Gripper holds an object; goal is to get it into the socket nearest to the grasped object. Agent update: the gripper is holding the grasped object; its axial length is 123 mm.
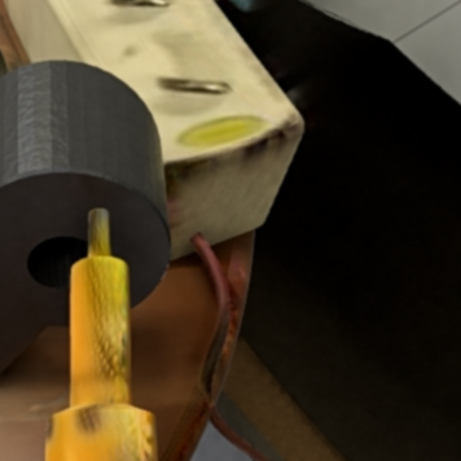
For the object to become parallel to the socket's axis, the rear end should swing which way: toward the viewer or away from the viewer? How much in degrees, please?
14° toward
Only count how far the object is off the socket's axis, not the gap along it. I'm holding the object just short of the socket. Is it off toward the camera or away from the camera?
It's off toward the camera.
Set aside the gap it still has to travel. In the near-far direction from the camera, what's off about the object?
It's too near the camera.
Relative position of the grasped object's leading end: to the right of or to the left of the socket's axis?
Right
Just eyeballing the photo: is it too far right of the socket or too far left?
It's too far right.
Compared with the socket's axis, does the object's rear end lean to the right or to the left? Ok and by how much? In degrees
1° left
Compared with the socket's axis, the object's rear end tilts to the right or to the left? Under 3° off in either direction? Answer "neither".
neither
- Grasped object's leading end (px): [98, 214]
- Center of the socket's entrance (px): [64, 265]
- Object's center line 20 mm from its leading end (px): [100, 315]
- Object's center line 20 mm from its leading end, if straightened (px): [103, 302]
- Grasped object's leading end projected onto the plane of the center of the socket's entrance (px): [98, 199]
